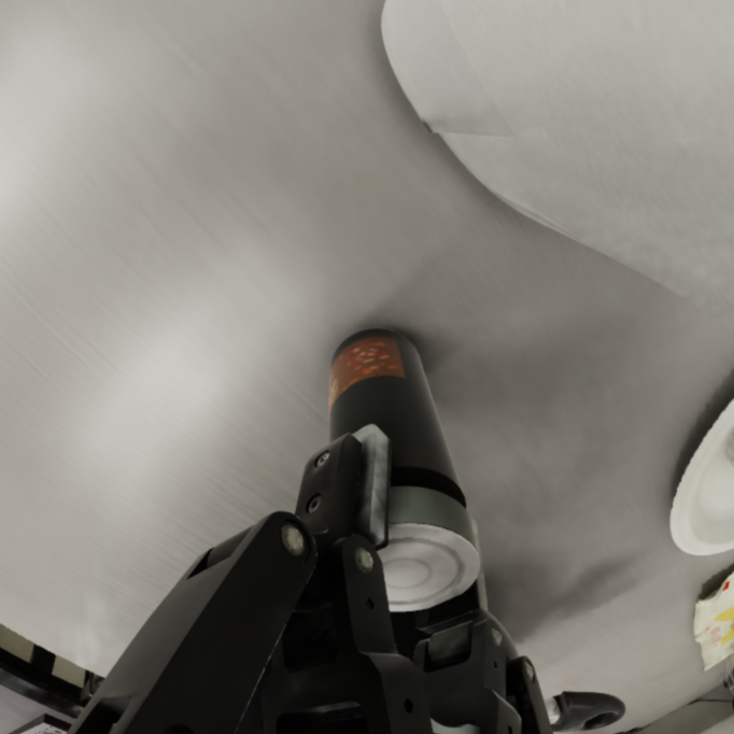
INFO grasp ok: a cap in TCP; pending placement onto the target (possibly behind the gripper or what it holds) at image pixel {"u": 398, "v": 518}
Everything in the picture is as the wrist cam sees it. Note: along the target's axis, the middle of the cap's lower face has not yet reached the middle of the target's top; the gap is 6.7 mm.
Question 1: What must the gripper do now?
Tilt the cap's rear end 5° right, pivoting on its leading end. Then push it straight on.

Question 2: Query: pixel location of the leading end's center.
[401, 536]

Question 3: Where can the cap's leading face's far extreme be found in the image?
[408, 575]

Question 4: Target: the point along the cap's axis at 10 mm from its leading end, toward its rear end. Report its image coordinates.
[403, 565]

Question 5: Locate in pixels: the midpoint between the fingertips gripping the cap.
[404, 483]

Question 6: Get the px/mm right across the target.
3.5

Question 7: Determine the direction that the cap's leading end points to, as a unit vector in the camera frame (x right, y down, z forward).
[-0.12, -0.62, 0.77]

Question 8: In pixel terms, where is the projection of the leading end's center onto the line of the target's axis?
[401, 536]

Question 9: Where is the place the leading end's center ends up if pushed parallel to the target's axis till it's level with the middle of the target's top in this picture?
[398, 518]
